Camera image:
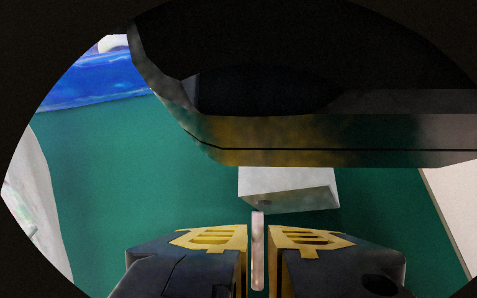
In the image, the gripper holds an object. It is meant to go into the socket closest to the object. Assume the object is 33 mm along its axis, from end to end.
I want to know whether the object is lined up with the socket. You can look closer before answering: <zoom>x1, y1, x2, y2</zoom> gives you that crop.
<zoom>190, 190, 290, 290</zoom>
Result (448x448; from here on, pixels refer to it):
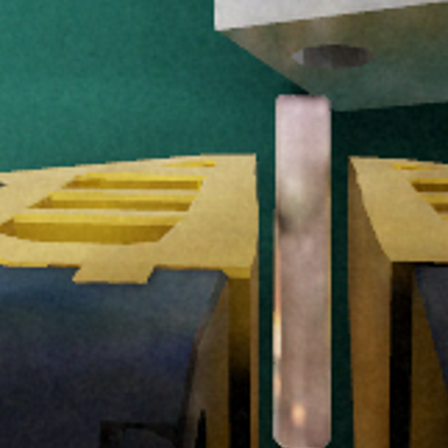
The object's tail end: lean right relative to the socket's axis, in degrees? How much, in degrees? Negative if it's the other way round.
-1
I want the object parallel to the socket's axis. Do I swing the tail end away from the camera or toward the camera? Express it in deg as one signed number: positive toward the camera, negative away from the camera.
15
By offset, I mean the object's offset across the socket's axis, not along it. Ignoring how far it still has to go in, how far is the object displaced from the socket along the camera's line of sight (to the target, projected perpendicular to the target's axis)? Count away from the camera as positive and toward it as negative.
+2.4 mm
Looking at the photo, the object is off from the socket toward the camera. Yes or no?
No
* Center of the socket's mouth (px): [333, 57]
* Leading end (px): [302, 95]
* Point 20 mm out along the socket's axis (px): [339, 262]
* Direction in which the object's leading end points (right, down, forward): [0.02, -0.97, 0.23]
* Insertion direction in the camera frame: [0.02, -0.88, 0.48]
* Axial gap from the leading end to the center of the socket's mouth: 3.4 mm
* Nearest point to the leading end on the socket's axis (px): [334, 89]
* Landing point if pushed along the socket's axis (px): [302, 63]
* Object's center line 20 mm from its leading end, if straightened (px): [305, 303]
